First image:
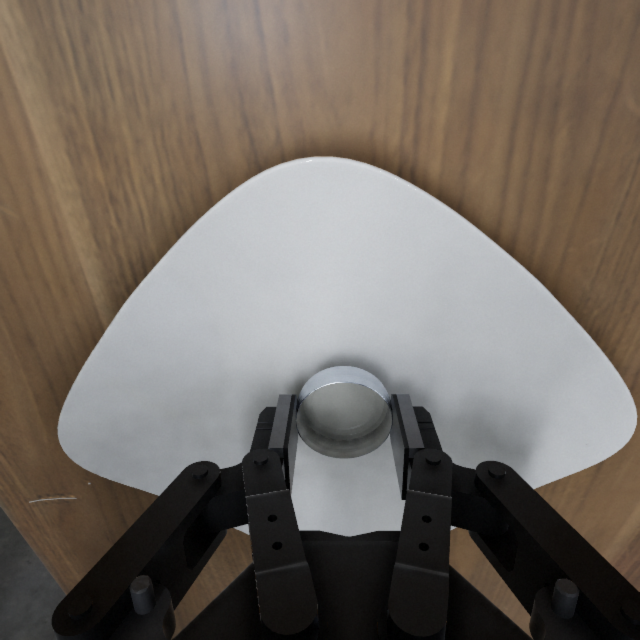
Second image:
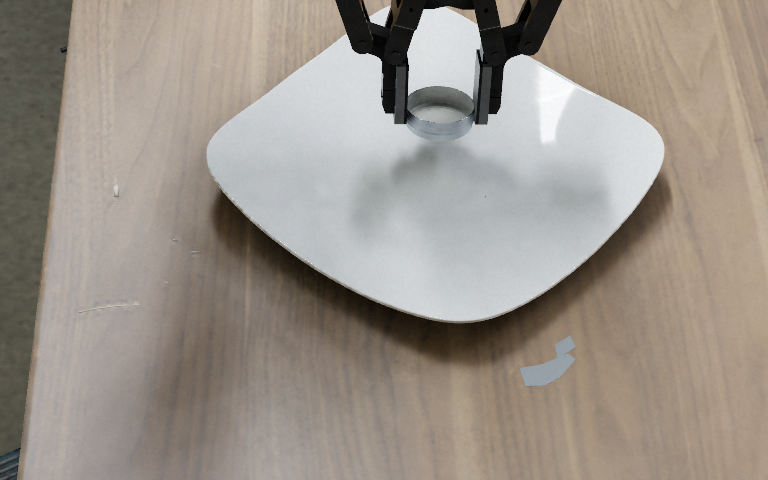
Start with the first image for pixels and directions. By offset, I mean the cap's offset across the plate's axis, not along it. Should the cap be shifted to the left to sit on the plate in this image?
Yes
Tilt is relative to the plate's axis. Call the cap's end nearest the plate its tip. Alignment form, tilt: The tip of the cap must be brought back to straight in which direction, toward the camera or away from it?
The tip must be brought back 10° toward the camera.
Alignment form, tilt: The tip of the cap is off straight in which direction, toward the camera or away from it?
The tip is off straight by 10° away from the camera.
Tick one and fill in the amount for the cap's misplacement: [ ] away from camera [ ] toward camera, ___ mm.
Toward camera, 20.9 mm
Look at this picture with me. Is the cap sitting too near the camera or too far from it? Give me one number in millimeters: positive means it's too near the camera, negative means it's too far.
+20.9 mm
